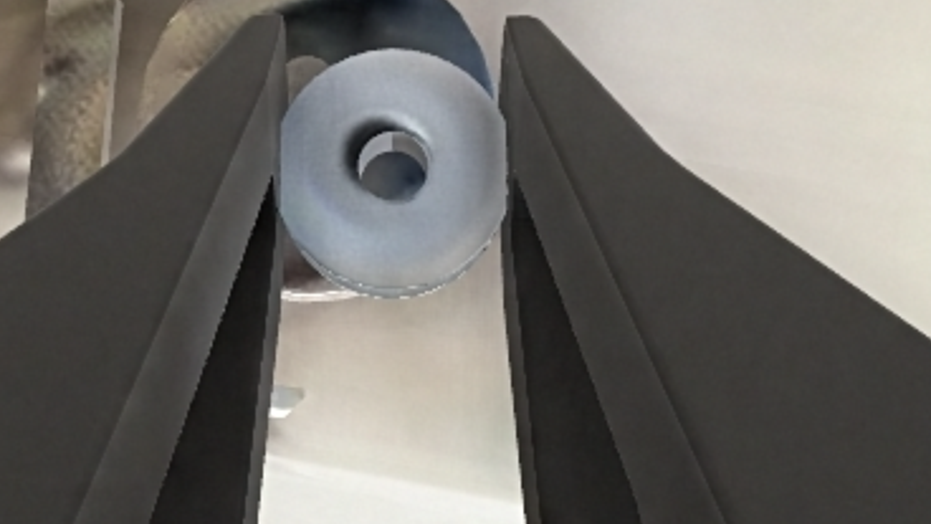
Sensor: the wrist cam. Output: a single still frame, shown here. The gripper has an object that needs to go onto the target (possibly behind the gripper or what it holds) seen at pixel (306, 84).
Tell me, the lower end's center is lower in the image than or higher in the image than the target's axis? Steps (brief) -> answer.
Lower end at [393, 183], target at [306, 84]
Gap along the axis ≈ 1.6 mm
Pushed straight on, it lands at [393, 186]
Its miss has a component of 101.3 px toward the bottom of the picture
Scale that way ≈ 10.42 px/mm
Offset = 101.3 / 10.42 = 9.7 mm
So: lower
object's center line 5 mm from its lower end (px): [393, 173]
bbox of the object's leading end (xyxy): [280, 74, 505, 298]
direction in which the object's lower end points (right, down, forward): [-0.06, 0.32, 0.95]
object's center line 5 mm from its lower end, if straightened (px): [392, 173]
